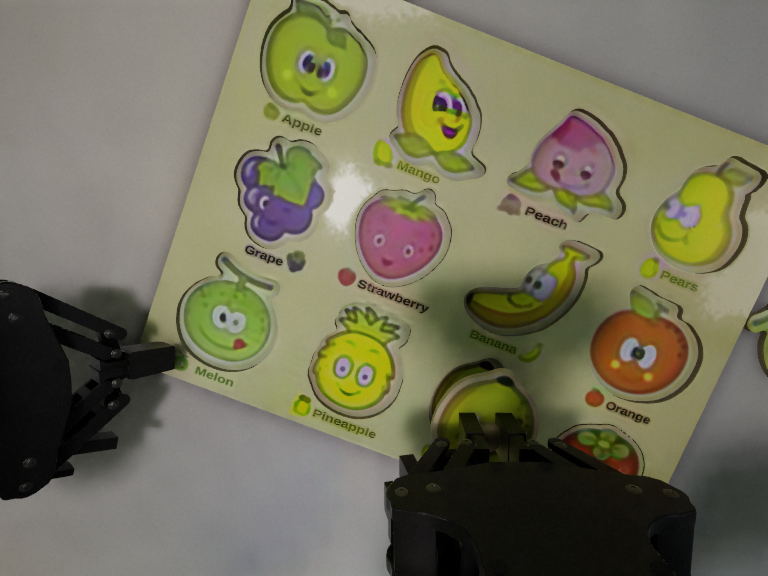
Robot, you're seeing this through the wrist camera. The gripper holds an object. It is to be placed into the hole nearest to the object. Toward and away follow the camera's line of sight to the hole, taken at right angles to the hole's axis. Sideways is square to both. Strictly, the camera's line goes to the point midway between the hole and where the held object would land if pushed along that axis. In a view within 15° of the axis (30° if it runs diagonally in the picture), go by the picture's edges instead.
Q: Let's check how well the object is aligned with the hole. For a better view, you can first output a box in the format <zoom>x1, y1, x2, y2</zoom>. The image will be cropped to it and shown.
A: <zoom>330, 290, 600, 560</zoom>
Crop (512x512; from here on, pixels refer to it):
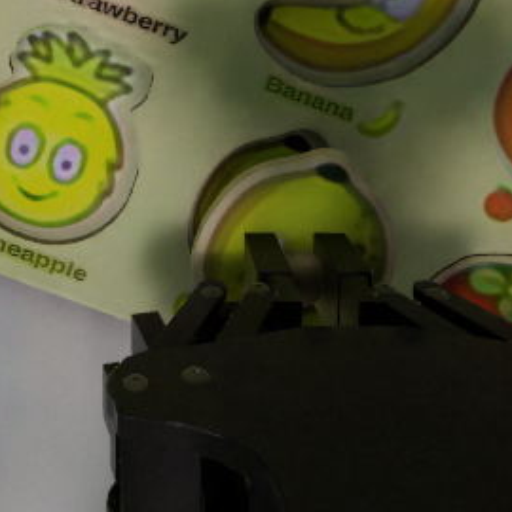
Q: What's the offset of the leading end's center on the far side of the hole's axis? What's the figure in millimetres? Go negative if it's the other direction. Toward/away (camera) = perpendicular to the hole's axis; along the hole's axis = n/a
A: -6.2
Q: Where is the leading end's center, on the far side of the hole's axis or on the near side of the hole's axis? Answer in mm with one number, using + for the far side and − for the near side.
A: -6.2
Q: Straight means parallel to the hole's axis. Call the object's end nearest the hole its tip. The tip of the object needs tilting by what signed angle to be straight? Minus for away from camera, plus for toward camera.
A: -4°
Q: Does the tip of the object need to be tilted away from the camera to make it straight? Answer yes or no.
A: yes
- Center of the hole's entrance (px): (276, 226)
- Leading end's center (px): (291, 254)
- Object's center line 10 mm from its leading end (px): (300, 276)
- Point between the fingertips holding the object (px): (293, 266)
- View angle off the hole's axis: 25 degrees
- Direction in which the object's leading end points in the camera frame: [0.02, -0.19, 0.98]
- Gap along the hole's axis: 30.6 mm
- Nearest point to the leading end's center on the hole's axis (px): (303, 274)
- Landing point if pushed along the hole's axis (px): (266, 208)
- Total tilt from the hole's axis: 5 degrees
